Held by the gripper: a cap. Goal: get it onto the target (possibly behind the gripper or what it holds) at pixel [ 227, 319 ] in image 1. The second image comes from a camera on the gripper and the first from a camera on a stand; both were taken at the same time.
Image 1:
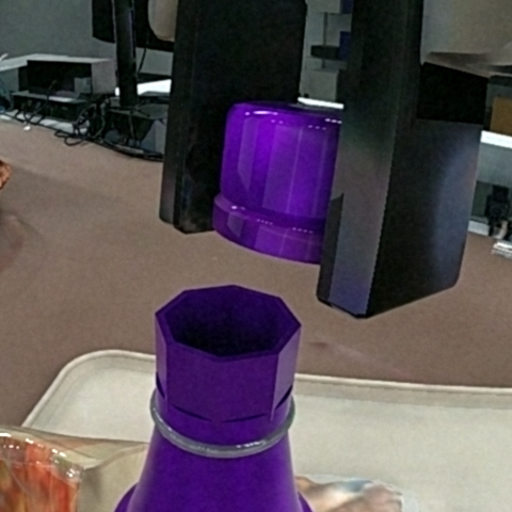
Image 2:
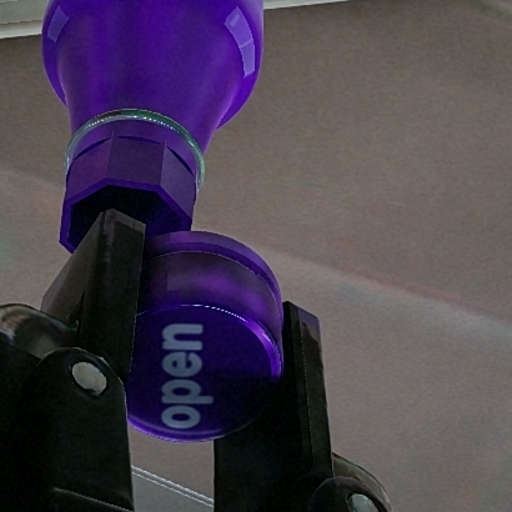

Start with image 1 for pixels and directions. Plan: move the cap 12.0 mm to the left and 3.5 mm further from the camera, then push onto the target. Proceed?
Not yet. Swing the cap's rear end 3 deg to the left and 8 deg nearer to the camera, pivoting on its leading end. Then make that move, and push it straight on.
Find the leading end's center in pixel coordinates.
(313, 233)
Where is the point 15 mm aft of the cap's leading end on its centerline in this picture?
(327, 129)
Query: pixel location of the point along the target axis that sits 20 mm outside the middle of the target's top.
(232, 204)
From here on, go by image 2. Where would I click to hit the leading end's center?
(192, 307)
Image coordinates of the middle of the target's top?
(125, 231)
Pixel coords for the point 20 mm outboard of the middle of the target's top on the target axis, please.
(113, 312)
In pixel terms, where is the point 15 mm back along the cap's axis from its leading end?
(190, 365)
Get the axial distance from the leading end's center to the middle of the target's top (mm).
17.7 mm
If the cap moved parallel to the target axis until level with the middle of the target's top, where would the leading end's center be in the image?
(197, 235)
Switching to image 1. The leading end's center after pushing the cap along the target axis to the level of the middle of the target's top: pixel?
(301, 337)
